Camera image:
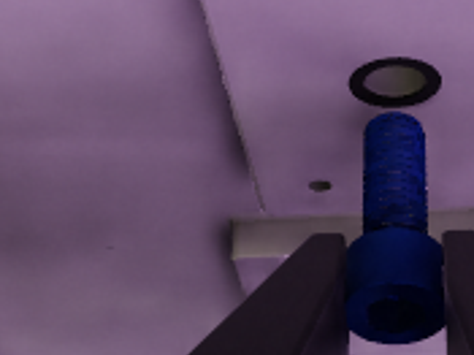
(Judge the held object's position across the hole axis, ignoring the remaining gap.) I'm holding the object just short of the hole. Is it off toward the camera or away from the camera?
It's off toward the camera.
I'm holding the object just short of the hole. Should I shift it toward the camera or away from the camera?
I should shift it away from the camera.
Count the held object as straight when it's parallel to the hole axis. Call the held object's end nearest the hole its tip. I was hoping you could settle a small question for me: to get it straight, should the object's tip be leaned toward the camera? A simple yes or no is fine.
Yes
